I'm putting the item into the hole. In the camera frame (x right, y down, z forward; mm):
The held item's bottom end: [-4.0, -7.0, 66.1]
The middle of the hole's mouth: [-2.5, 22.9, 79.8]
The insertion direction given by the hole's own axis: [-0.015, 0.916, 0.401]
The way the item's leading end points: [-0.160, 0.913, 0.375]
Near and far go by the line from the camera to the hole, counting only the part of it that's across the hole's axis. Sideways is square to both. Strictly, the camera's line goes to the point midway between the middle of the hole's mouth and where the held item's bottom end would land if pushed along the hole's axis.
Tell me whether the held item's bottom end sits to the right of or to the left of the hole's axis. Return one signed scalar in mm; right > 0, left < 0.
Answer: -2.0
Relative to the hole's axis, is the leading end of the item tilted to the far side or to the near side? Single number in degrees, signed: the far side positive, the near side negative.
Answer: -1.0
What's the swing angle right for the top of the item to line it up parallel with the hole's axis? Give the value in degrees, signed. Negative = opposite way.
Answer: -8.4
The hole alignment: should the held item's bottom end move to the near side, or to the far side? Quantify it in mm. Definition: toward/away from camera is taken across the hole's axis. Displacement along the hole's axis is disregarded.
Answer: far side, 0.5 mm
